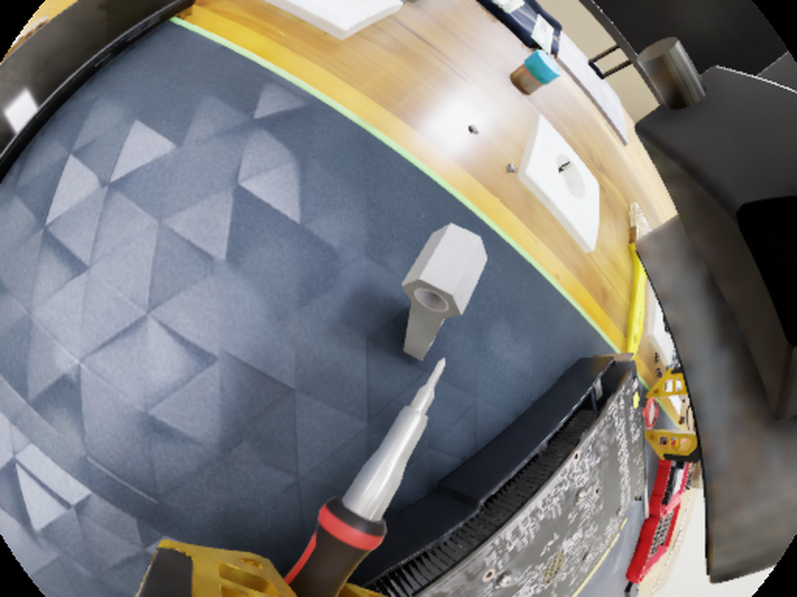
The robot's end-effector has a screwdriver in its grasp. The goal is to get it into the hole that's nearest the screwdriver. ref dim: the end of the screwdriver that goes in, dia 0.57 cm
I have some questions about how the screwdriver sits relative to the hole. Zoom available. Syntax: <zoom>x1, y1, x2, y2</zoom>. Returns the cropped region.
<zoom>360, 230, 590, 460</zoom>
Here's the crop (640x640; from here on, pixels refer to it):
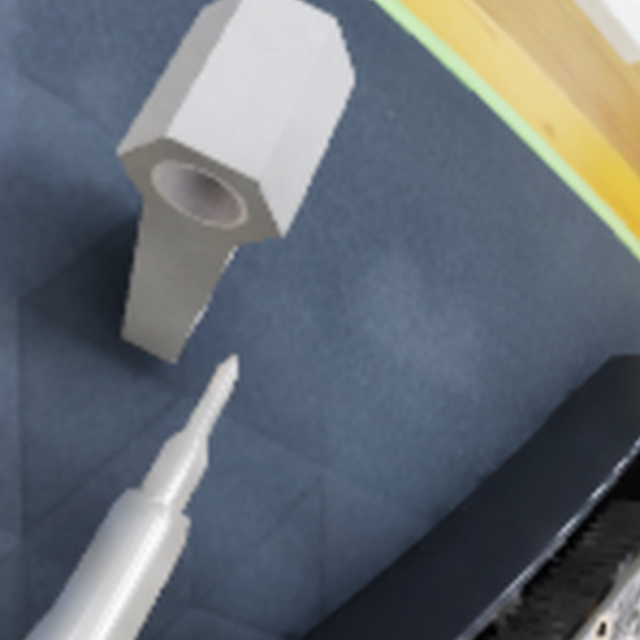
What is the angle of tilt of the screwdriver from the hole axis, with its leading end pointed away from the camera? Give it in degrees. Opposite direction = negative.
0
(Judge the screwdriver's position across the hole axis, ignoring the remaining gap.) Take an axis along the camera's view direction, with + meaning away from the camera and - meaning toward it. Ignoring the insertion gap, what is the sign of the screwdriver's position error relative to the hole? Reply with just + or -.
+
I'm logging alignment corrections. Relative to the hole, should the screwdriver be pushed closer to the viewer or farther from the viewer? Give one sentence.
It should be pushed closer to the viewer.
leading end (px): (236, 354)
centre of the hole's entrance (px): (198, 195)
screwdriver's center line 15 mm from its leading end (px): (159, 503)
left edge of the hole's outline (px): (157, 175)
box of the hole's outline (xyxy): [157, 166, 241, 223]
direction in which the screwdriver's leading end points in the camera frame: [0.47, -0.78, 0.41]
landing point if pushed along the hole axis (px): (277, 269)
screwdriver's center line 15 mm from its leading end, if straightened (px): (160, 504)
